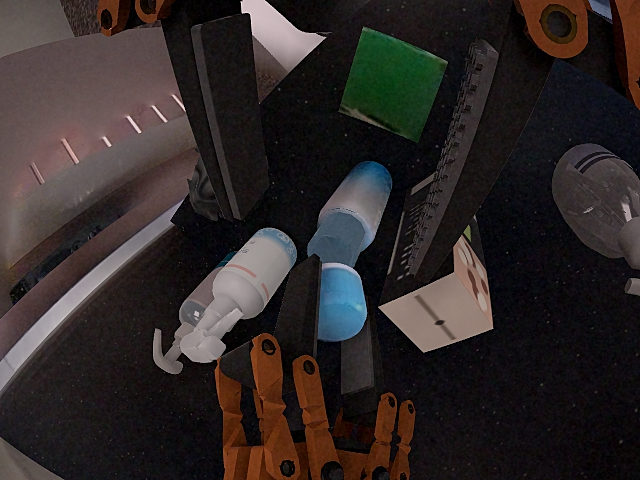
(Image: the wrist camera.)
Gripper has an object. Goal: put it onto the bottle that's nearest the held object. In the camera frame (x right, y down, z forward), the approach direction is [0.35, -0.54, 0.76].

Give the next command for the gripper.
Tilt the object's rear end 20° left and 9° farther from the camera, pivoting on its leading end. Shift the object 9.2 mm left and 9.3 mm closer to the camera. Then push it straight on.
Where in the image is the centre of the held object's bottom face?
[330, 287]
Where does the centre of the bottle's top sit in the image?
[330, 255]
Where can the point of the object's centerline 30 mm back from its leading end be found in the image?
[333, 324]
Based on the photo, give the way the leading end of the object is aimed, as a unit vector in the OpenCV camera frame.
[-0.02, -0.55, 0.83]
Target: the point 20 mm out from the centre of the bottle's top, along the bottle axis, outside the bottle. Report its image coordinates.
[319, 275]
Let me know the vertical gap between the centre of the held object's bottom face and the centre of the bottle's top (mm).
15.3 mm
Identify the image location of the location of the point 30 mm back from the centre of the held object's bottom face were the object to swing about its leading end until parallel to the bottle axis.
[313, 322]
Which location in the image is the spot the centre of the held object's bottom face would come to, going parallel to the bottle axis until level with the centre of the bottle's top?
[338, 271]
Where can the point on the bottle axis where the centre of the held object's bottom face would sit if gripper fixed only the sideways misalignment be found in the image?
[322, 270]
